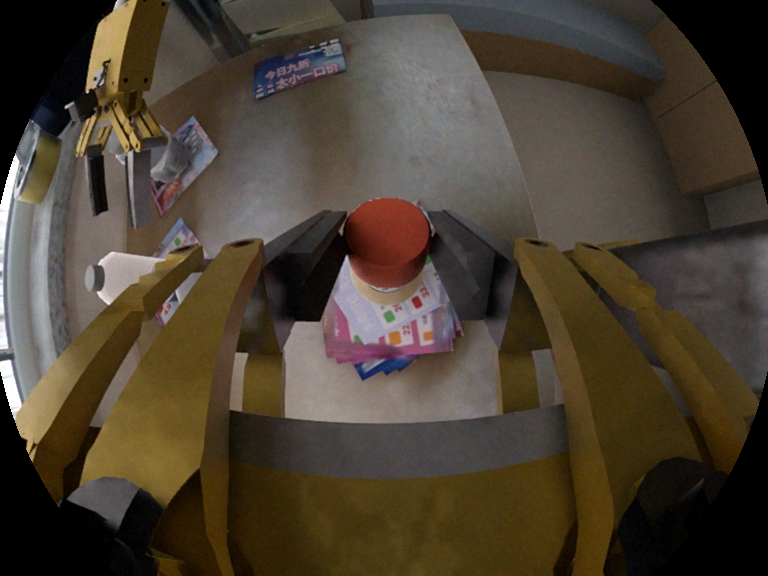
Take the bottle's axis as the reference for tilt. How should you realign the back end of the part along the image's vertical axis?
Tilt it down
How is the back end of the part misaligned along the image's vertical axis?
Tilted up
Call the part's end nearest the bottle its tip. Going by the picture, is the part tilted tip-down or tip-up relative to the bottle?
tip-down
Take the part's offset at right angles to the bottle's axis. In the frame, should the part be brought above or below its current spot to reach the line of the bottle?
Below
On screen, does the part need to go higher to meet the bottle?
No
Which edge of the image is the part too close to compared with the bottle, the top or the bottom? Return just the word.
top
